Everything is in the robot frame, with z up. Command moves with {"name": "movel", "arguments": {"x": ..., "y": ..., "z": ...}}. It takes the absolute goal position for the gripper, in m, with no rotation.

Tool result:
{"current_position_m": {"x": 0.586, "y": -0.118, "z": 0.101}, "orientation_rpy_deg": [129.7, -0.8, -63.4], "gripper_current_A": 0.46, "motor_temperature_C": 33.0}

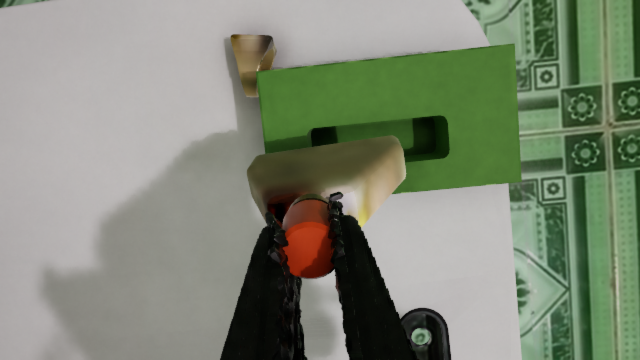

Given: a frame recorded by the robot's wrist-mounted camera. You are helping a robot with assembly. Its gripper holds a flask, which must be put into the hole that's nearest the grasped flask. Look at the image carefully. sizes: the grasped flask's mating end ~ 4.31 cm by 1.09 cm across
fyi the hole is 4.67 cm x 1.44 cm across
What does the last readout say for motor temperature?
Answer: 33.0 C
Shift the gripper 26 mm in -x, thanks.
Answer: {"name": "movel", "arguments": {"x": 0.560, "y": -0.118, "z": 0.101}}
